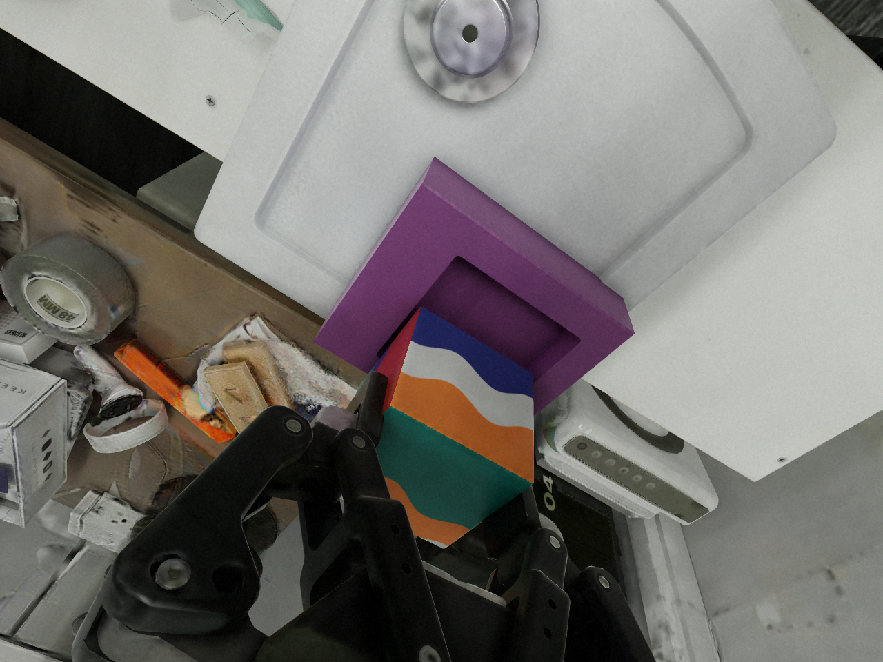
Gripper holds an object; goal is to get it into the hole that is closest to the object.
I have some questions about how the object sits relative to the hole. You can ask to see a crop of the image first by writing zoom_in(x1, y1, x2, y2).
zoom_in(270, 120, 680, 530)
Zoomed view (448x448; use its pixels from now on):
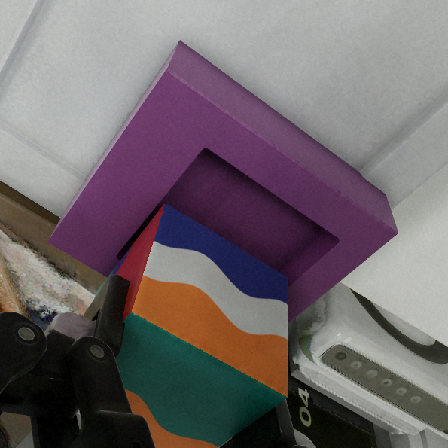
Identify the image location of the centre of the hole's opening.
(223, 249)
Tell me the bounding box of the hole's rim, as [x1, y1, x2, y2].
[114, 146, 341, 330]
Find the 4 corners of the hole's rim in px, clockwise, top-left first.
(204, 146), (341, 240), (238, 330), (114, 257)
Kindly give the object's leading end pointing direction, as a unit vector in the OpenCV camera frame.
[0.14, -0.59, 0.79]
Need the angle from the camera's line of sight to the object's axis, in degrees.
43°
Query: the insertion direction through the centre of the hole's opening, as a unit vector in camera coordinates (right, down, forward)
[0.12, -0.57, 0.81]
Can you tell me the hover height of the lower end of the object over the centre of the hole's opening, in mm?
1.8 mm
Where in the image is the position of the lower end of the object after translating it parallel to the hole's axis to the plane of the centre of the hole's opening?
(189, 280)
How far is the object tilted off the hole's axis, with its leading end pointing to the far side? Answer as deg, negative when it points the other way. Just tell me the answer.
-1
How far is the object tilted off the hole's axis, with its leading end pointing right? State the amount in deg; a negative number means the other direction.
1
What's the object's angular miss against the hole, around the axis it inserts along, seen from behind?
2 degrees counterclockwise
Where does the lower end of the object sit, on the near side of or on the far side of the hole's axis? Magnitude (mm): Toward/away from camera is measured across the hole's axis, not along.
Far side, 18.3 mm
